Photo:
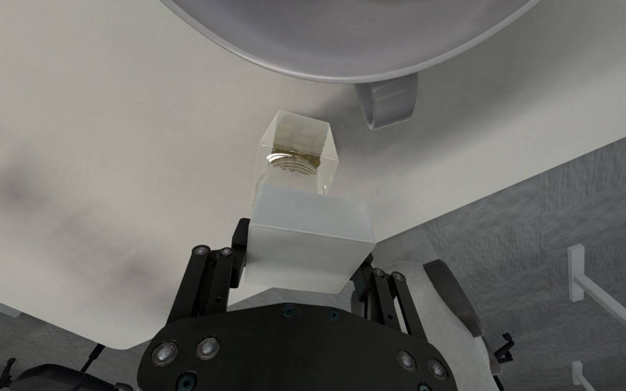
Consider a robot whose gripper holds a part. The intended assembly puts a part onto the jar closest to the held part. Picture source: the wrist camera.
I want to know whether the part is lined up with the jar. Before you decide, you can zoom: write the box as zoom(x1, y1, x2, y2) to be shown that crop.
zoom(180, 110, 390, 320)
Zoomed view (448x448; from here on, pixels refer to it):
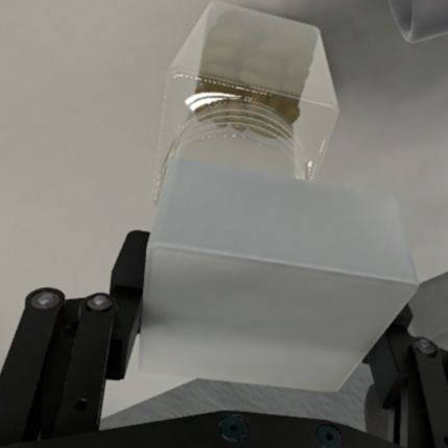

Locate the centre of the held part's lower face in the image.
(264, 249)

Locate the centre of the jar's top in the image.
(233, 199)

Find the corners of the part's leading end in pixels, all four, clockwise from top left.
(169, 154), (402, 197), (330, 314), (154, 291)

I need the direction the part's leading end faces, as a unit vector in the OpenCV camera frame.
[0.00, -0.69, 0.72]

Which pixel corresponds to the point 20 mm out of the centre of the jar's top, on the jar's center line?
(226, 241)

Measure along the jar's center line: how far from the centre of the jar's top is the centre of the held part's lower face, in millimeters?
18.8 mm

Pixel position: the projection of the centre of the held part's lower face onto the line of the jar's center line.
(226, 238)

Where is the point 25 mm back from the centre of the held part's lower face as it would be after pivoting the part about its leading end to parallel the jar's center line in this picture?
(261, 319)

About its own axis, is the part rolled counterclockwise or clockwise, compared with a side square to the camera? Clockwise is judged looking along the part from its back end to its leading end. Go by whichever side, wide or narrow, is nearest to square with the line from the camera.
Clockwise

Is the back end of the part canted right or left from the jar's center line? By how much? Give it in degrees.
Right, 1°

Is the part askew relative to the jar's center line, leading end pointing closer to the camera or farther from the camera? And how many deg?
Closer, 11°

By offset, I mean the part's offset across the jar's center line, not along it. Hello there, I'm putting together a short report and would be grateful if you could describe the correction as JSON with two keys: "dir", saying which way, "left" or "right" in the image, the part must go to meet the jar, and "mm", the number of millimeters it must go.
{"dir": "left", "mm": 10.7}

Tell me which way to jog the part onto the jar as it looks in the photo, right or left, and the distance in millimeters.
Left, 10.7 millimeters

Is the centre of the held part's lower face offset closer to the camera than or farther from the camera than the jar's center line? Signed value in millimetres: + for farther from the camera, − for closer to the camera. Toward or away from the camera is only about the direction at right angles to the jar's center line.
2.5

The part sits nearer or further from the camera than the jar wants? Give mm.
Further, 2.5 mm.
